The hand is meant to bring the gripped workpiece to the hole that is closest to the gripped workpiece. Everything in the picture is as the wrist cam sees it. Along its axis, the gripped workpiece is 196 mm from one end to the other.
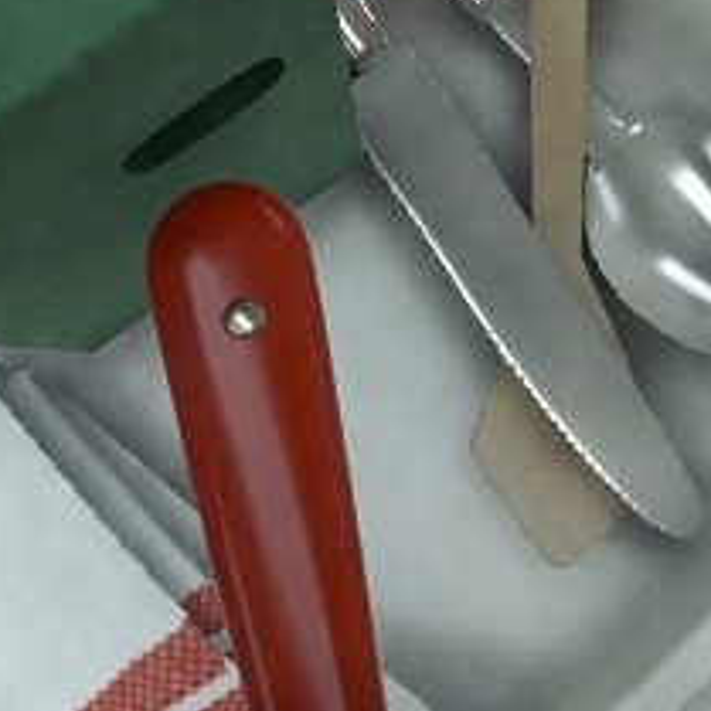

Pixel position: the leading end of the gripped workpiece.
(214, 184)
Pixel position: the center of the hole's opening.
(205, 117)
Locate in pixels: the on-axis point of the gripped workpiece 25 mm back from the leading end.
(255, 395)
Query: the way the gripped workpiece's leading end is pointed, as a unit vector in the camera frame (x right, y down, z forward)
[-0.20, -0.96, 0.19]
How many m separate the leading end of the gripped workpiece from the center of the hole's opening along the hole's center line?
0.0069 m
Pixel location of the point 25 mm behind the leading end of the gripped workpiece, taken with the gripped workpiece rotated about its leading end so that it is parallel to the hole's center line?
(335, 362)
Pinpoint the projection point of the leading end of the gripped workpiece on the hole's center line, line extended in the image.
(238, 164)
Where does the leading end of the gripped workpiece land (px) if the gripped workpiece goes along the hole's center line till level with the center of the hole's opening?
(182, 138)
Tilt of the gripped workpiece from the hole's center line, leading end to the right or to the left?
right
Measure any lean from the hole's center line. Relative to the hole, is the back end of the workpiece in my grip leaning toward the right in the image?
No
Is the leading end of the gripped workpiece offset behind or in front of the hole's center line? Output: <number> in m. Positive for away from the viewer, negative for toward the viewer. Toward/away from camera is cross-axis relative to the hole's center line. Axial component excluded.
0.0016
